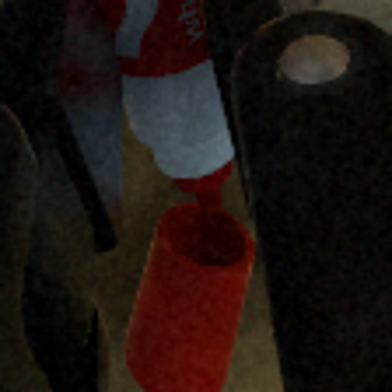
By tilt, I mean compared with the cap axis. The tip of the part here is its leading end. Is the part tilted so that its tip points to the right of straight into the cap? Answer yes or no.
yes
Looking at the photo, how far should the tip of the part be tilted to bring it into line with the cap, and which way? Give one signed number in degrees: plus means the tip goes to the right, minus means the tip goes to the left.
-24°
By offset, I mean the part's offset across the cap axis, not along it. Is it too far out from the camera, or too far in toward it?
Too far in toward the camera, 7.1 mm.
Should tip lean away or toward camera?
toward
